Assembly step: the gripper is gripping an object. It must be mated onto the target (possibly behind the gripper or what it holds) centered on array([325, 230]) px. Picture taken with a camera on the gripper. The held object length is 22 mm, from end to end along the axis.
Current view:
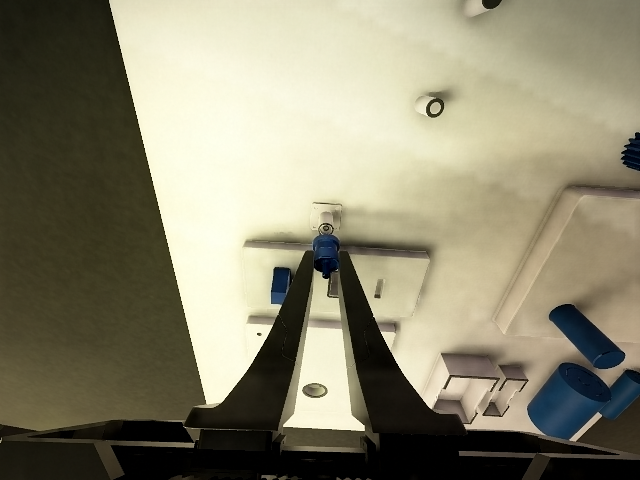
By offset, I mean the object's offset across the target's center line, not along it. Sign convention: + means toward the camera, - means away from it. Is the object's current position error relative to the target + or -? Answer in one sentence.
The error is -.
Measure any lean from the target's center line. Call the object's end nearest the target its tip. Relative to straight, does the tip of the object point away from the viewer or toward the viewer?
toward
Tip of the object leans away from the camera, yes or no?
No
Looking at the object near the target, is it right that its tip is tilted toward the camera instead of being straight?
Yes
